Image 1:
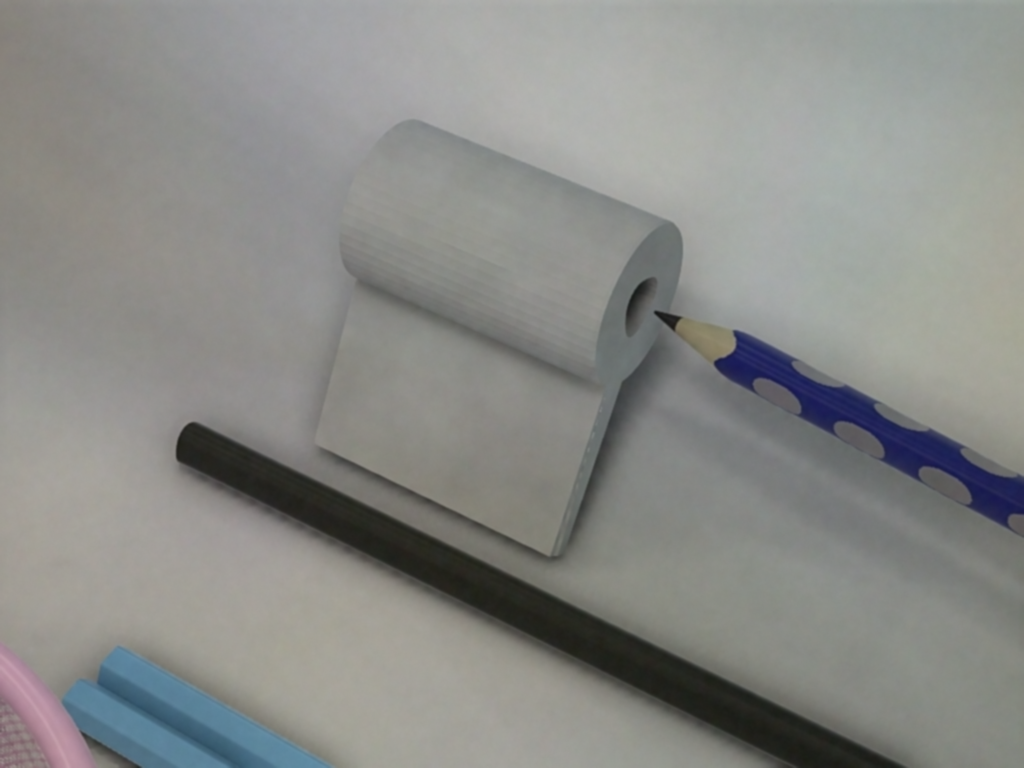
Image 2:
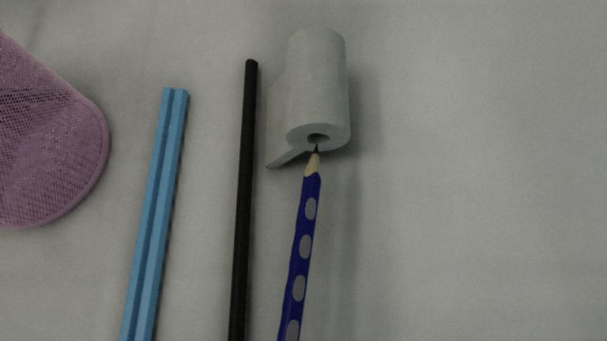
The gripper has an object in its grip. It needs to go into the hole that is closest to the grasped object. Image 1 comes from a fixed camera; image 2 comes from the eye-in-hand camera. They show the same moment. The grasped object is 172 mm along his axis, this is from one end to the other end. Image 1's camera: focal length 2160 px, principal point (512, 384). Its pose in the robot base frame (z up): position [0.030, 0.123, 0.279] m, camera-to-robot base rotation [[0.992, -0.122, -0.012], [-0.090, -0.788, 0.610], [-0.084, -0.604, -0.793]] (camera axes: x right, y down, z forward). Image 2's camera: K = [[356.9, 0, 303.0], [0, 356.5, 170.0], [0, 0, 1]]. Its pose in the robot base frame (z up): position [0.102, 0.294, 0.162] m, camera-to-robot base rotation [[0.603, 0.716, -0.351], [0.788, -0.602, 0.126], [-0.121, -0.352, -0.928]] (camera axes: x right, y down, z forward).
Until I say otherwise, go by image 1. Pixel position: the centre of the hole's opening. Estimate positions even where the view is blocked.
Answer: (640, 305)
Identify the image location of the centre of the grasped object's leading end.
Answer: (654, 311)
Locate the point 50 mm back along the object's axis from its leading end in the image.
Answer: (945, 465)
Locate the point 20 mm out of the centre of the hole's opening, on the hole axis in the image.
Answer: (761, 356)
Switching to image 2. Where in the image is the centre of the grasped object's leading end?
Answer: (317, 144)
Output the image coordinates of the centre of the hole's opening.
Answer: (317, 138)
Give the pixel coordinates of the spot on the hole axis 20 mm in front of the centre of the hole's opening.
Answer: (318, 185)
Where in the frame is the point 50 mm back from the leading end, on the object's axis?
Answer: (297, 271)
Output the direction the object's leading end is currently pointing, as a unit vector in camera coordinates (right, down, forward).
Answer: [0.15, -0.90, 0.40]
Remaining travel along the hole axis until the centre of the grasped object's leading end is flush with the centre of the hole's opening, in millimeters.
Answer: 2.6 mm
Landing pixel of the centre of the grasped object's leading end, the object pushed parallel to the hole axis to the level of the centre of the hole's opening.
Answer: (316, 138)
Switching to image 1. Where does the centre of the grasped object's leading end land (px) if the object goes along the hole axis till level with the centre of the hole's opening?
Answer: (639, 305)
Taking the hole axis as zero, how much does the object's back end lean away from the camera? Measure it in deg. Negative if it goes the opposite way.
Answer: -8
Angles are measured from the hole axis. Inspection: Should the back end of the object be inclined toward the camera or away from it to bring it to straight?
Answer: The back end should be inclined 8° away from the camera.
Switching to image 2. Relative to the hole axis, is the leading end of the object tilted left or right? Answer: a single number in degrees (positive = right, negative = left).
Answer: 9
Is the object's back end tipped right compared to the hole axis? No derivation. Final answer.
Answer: No
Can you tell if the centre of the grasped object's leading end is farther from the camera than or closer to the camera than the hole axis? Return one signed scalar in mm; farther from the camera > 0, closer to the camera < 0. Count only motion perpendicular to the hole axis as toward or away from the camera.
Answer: -0.3
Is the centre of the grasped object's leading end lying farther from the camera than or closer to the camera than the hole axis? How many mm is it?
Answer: Closer, 0.3 mm
